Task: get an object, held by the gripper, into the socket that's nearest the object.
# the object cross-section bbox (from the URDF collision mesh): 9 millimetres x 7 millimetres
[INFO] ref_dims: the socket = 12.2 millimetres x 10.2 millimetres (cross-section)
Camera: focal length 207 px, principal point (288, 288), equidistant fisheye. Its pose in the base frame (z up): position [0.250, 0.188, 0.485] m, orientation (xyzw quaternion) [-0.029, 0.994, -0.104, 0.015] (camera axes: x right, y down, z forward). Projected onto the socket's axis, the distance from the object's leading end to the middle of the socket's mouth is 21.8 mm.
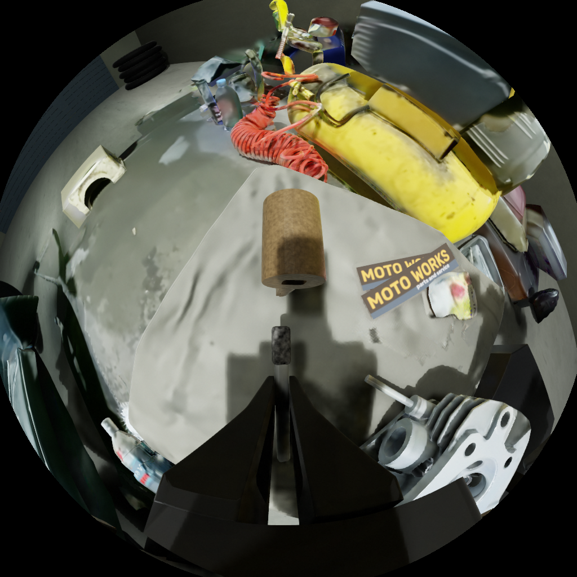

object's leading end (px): (280, 326)
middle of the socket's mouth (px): (293, 282)
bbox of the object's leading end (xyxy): [270, 325, 290, 326]
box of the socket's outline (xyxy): [281, 280, 306, 285]
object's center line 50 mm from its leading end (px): (282, 417)
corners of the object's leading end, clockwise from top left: (270, 326), (274, 326), (290, 325), (286, 326)
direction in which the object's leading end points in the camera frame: [-0.02, -0.98, 0.20]
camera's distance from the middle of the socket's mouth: 10.6 cm
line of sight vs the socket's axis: 76°
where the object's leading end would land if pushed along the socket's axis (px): (279, 284)
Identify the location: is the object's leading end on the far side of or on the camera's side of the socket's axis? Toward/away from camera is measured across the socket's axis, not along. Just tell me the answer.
far side
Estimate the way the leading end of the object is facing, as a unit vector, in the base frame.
[0.08, -1.00, 0.01]
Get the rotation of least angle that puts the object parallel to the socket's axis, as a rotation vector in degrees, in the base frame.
[1, 0, 1]
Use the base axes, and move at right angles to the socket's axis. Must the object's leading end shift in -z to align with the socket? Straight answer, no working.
no
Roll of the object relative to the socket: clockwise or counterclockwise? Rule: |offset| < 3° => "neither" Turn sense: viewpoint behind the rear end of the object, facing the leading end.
clockwise
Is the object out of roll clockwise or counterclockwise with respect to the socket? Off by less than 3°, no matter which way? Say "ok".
clockwise
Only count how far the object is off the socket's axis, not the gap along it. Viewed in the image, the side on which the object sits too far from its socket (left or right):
Left
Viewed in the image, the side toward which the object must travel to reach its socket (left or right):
Right
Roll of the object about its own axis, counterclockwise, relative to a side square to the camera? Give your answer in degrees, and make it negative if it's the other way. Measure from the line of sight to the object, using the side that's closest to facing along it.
-18
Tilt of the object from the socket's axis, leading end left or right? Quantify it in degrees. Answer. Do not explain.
right, 1°
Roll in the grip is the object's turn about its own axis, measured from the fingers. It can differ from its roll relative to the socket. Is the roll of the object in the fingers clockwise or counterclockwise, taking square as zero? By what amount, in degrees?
clockwise, 19°
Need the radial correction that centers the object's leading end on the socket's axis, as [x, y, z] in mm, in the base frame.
[-7.4, -0.6, 4.0]
